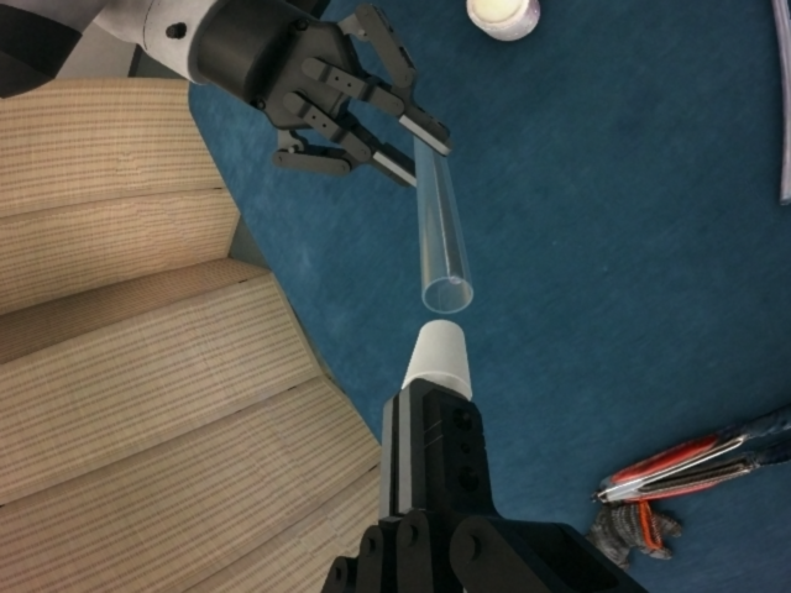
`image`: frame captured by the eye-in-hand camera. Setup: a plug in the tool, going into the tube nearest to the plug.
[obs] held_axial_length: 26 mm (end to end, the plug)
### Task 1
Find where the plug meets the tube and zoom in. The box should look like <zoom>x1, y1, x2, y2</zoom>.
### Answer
<zoom>310, 200, 540, 430</zoom>
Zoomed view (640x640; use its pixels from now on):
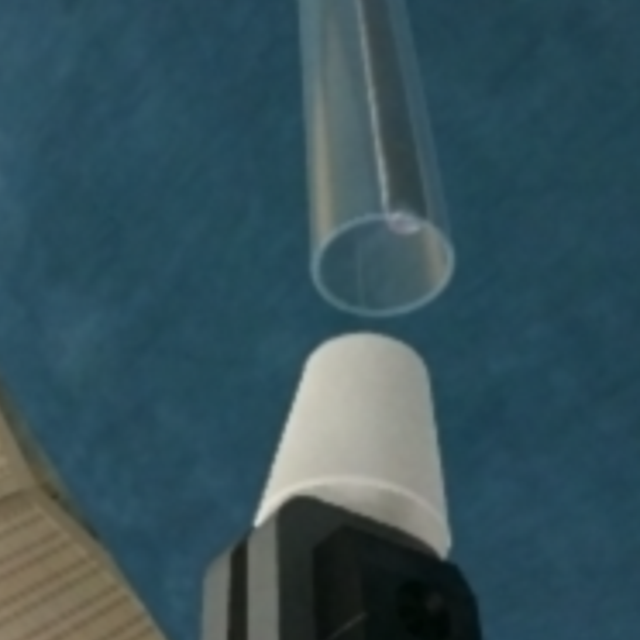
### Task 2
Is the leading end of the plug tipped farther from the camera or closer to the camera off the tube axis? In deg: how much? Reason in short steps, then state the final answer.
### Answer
If it were straight, the plug would be seen about 50° from end-on
It's seen about 44° from end-on
Its rear end leans 50 - 44 = 6° closer to the camera, so its leading end points farther from the camera
So: farther, 6 deg
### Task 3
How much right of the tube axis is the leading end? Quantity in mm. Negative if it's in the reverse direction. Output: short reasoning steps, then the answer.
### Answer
Leading end at (366, 375), tube at (383, 268)
Gap along the axis ≈ 27.4 mm
Pushed straight in, it lands at (354, 225)
Its miss has a component of 25.0 px left
Scale that way ≈ 6.99 px/mm
Offset = 25.0 / 6.99 = 3.6 mm
So: -3.6
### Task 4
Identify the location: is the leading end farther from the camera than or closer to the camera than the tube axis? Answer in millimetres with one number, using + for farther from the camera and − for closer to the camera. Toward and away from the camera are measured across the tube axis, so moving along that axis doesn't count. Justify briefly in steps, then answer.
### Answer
Leading end at (366, 375), tube at (383, 268)
Gap along the axis ≈ 27.4 mm
Pushed straight in, it lands at (354, 225)
Its miss has a component of 46.1 px closer to the camera
Scale that way ≈ 5.09 px/mm
Offset = 46.1 / 5.09 = 9.1 mm
So: -9.1
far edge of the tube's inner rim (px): (387, 312)
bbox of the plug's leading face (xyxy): [304, 328, 429, 418]
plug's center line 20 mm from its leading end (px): (355, 502)
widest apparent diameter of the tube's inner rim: 127 px
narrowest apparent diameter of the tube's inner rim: 91 px
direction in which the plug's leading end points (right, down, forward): [0.15, -0.62, 0.77]
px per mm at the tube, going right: 6.9
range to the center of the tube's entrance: 16.0 cm
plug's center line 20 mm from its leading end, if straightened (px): (376, 512)
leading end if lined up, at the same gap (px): (398, 417)
